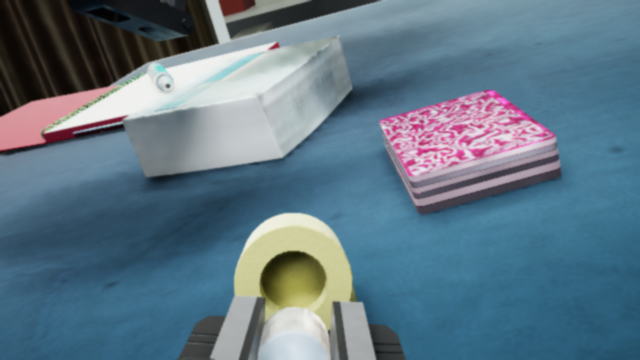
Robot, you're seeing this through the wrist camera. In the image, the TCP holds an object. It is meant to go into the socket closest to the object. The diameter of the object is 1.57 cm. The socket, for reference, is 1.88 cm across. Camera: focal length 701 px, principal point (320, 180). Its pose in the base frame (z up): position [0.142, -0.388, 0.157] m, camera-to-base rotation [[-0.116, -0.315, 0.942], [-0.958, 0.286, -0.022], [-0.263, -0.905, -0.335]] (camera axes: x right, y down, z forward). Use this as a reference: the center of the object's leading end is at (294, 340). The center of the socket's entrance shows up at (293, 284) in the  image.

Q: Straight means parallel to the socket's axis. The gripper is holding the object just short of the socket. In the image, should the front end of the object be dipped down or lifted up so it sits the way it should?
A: down
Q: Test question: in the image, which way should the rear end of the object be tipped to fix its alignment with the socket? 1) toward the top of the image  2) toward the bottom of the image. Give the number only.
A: 1
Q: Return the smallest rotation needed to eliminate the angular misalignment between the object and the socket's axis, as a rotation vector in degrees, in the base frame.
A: [0, 2, 2]
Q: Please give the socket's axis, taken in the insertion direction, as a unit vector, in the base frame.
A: [0.96, 0.00, -0.26]
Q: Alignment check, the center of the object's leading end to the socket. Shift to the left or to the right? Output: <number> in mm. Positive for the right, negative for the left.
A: 0.1
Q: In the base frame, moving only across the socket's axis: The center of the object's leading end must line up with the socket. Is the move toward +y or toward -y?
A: -y
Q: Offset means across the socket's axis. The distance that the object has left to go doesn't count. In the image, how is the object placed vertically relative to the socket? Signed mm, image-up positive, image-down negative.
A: -5.4 mm
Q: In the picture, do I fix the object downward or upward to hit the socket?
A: Fix it upward in the picture.
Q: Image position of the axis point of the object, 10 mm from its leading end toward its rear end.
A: (293, 355)
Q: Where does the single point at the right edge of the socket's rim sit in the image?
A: (327, 284)
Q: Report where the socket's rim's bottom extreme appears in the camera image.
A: (293, 318)
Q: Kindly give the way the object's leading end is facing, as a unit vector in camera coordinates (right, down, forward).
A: [-0.02, -0.11, 0.99]
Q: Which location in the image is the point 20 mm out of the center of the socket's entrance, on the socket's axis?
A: (294, 301)
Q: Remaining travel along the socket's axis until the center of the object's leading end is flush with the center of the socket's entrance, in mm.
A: Hard to tell from nearly end-on: about 21 to 42 mm. A look from the side would help.
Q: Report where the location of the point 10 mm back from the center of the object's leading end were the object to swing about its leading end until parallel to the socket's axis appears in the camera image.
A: (294, 353)
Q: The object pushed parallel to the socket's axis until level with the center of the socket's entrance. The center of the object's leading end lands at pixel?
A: (293, 304)
